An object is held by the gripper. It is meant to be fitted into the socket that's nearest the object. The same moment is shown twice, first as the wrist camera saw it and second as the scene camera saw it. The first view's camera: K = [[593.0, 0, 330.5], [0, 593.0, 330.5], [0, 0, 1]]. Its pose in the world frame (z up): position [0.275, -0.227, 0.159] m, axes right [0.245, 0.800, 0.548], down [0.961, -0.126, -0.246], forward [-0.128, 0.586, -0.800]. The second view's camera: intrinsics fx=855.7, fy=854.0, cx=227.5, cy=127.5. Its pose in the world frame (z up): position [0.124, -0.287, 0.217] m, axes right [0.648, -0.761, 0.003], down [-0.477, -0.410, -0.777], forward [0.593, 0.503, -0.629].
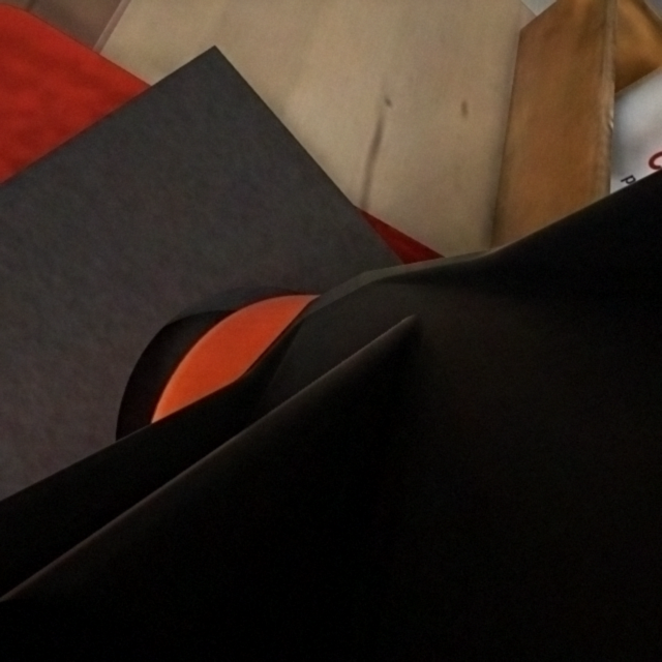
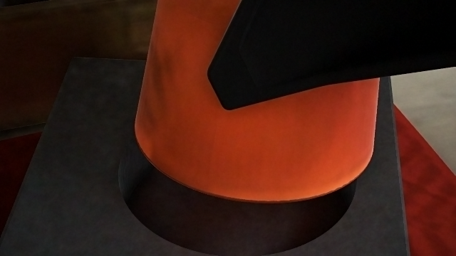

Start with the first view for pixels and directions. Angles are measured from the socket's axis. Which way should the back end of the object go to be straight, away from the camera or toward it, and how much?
Toward the camera, 2 degrees.
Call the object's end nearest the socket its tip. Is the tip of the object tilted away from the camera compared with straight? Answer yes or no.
no
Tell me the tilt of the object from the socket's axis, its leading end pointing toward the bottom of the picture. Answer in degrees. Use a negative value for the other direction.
-7
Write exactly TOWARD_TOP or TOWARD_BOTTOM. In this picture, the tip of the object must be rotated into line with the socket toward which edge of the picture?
TOWARD_BOTTOM
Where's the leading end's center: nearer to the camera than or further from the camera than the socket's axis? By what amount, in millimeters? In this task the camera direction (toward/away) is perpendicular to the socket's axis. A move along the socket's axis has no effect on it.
0.2 mm nearer
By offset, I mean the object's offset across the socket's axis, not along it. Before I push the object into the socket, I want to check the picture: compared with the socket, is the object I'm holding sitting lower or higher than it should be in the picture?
lower
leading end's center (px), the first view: (315, 467)
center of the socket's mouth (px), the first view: (284, 440)
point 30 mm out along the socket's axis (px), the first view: (361, 425)
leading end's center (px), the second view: (254, 130)
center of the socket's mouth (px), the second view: (237, 168)
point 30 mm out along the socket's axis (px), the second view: (238, 91)
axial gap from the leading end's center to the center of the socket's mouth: 11.8 mm
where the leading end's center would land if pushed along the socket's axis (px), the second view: (253, 159)
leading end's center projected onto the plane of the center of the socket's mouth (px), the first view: (287, 470)
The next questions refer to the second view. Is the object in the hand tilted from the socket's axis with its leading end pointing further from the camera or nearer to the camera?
nearer
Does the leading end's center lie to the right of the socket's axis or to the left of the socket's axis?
right
